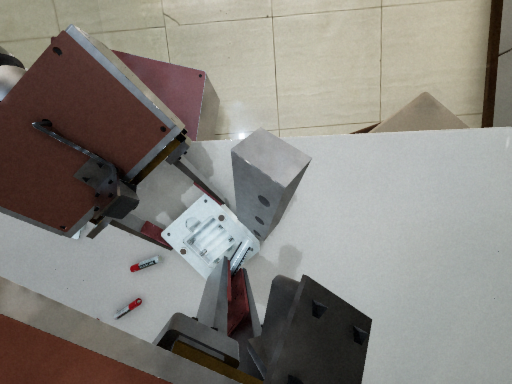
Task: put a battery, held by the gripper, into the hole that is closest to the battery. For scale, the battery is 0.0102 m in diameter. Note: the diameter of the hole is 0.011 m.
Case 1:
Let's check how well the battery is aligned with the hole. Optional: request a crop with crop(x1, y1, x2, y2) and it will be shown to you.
crop(200, 190, 300, 290)
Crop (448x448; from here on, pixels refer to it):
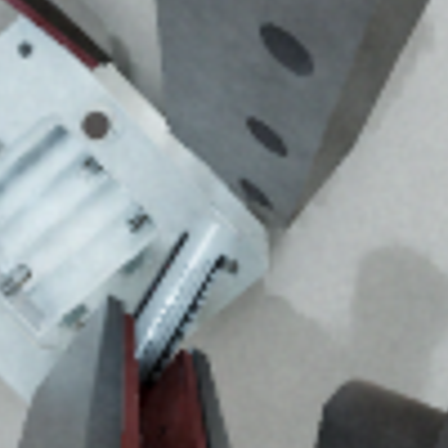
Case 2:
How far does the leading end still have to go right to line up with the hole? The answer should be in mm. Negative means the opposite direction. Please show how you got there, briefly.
Leading end at [220, 221], hole at [267, 137]
Gap along the axis ≈ 20.0 mm
Pushed straight in, it lands at [286, 145]
Its miss has a component of 19.4 px right
Scale that way ≈ 4.99 px/mm
Offset = 19.4 / 4.99 = 3.9 mm
Final answer: -3.9
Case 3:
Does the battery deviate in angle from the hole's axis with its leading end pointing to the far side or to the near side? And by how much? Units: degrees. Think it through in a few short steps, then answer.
If it were straight, the battery would be seen about 78° from end-on
It's seen about 87° from end-on
Its back end leans 87 - 78 = 9° to the far side, so its leading end points to the near side
Final answer: near side, 9°
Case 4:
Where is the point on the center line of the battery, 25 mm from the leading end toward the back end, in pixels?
[145, 346]
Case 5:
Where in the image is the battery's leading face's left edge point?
[197, 206]
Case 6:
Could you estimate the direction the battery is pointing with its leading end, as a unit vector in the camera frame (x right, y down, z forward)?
[0.52, -0.80, 0.31]
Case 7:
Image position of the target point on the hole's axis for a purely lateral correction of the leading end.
[201, 211]
